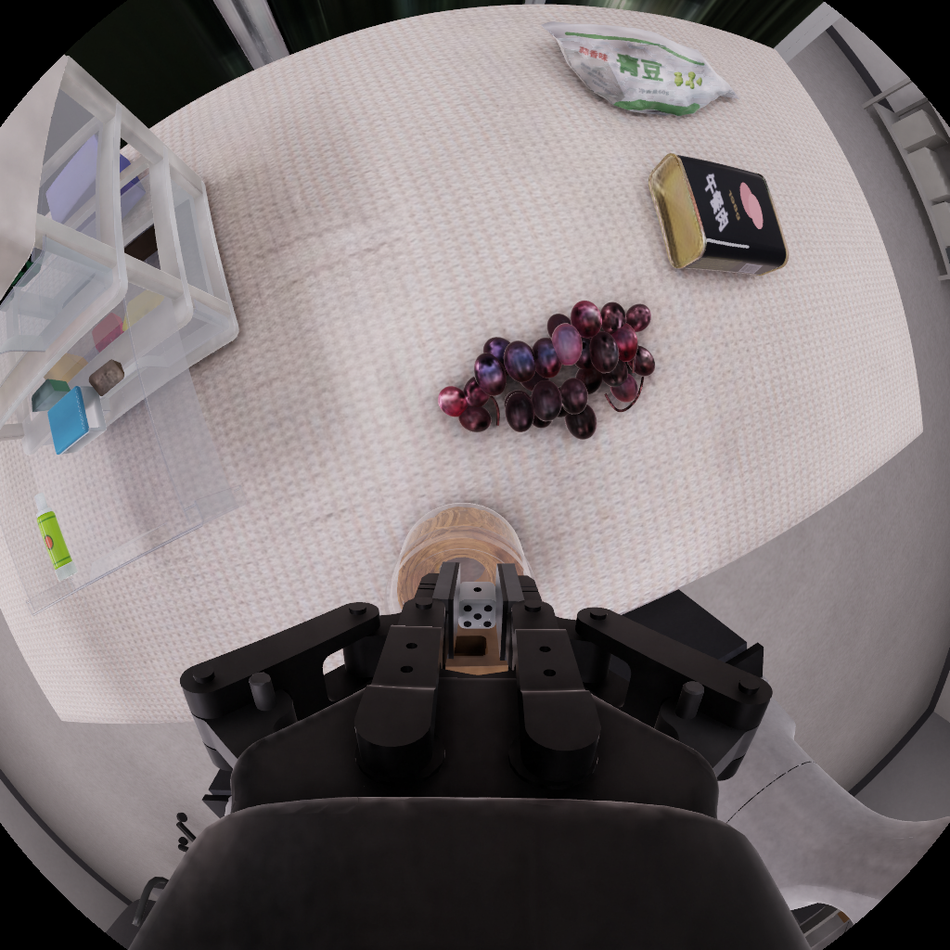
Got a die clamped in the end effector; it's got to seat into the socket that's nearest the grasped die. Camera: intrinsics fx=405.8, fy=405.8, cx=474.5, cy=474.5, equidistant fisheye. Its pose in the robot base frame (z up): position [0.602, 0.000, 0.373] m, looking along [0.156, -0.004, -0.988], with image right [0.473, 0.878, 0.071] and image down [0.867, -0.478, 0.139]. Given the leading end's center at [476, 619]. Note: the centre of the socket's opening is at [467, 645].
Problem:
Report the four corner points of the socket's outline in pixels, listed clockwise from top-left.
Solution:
[448, 635], [485, 635], [489, 655], [448, 656]

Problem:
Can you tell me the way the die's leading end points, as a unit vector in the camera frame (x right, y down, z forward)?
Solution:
[-0.02, 0.95, 0.31]

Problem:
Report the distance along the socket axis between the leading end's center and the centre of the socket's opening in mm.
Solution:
10 mm

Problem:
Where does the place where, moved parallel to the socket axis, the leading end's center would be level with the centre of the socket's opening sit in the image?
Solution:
[476, 640]

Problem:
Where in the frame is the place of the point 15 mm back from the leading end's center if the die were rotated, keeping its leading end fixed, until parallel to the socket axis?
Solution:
[477, 586]

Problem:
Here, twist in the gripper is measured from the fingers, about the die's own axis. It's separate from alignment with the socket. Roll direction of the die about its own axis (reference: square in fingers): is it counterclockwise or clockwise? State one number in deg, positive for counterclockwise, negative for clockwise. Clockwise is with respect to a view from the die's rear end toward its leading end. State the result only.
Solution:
2

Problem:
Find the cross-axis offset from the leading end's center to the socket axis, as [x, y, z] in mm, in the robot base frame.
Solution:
[-1.8, -3.3, 4.1]

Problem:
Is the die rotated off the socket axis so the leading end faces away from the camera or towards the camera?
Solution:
away

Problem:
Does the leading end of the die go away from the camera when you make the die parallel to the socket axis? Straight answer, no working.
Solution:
no

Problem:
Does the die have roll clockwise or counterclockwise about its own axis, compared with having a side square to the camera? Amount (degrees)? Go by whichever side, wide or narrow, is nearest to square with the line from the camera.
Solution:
counterclockwise, 2°

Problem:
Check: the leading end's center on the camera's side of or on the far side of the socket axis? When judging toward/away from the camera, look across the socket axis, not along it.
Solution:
far side

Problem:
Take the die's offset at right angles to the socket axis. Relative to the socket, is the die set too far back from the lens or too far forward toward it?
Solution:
Too far back from the lens, 4 mm.

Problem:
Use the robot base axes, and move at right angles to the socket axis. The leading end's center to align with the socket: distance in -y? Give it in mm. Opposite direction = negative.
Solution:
3

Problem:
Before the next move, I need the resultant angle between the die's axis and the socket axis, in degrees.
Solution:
10°
